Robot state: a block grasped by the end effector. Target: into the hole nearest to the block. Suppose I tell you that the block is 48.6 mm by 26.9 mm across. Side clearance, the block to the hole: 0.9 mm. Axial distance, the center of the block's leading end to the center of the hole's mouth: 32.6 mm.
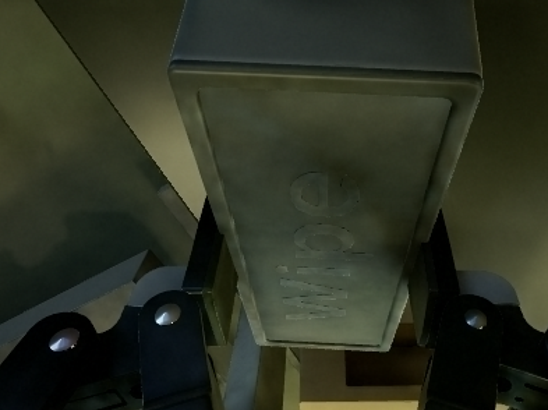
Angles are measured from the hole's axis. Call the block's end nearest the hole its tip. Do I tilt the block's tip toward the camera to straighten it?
Yes.
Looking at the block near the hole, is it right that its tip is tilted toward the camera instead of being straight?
No
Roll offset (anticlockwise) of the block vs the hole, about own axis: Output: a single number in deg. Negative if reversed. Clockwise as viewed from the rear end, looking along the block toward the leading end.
-3
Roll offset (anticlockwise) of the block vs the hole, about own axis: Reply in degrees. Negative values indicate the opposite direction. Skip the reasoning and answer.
-3
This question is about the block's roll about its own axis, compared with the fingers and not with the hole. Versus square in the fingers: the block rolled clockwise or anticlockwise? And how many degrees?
3 degrees clockwise
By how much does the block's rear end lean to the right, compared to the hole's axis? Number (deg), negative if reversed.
1
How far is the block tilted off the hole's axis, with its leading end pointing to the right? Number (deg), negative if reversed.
-1
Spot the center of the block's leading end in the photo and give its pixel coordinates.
(324, 315)
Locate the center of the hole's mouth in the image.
(403, 353)
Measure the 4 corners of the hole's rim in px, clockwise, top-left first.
(343, 323), (457, 322), (467, 384), (345, 386)
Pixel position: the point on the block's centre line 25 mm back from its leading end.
(324, 286)
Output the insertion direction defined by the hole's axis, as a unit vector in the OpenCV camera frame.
[0.00, 0.53, 0.85]
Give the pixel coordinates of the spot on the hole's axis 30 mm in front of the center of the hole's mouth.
(413, 322)
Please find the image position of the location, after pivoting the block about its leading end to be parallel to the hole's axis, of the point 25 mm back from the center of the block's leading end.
(324, 281)
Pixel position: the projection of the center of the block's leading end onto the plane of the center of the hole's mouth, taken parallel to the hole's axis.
(324, 349)
